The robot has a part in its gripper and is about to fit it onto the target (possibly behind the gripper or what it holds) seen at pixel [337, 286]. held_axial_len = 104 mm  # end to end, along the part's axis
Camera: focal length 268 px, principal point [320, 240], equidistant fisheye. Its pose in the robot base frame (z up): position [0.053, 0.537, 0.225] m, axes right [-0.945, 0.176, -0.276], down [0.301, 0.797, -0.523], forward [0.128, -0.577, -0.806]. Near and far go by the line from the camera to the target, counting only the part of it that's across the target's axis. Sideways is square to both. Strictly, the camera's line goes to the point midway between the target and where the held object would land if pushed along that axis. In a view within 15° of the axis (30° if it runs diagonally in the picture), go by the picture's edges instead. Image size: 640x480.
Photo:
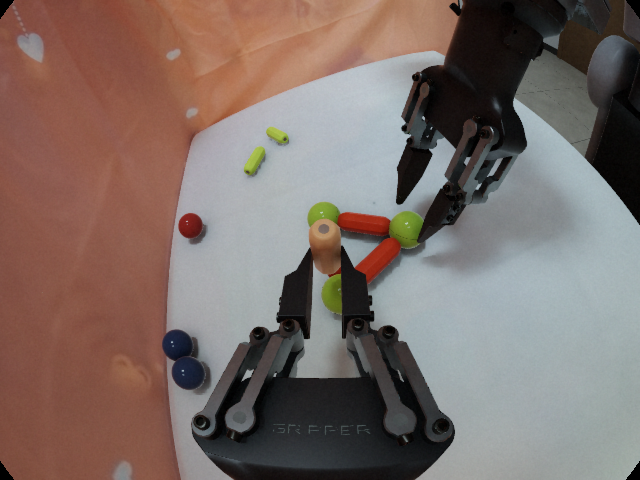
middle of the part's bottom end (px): [329, 278]
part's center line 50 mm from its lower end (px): [326, 251]
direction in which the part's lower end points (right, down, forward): [0.08, 0.47, 0.88]
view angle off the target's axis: 26 deg
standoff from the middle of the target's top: 3.1 mm
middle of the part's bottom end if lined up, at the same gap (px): [336, 285]
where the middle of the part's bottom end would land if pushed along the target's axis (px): [330, 279]

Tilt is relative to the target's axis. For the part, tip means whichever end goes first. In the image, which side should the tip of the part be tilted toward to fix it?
Right

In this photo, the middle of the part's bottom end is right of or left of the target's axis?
left

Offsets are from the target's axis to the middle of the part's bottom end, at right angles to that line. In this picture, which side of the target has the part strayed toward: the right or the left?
It has strayed toward the left.

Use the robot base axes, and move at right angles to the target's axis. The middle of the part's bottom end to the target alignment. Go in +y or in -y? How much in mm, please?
+y, 7.3 mm

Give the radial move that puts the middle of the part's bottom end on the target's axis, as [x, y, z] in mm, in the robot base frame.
[-3.9, 7.3, 0.0]

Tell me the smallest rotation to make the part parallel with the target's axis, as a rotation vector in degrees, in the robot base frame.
[7, 11, 0]

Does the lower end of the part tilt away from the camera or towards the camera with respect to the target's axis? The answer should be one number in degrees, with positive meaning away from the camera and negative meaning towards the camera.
10

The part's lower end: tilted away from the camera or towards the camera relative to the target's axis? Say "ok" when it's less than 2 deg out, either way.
away

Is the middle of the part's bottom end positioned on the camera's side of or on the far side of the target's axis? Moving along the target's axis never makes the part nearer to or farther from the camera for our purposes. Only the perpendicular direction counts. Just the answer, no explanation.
far side

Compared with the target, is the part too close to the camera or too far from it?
Too far
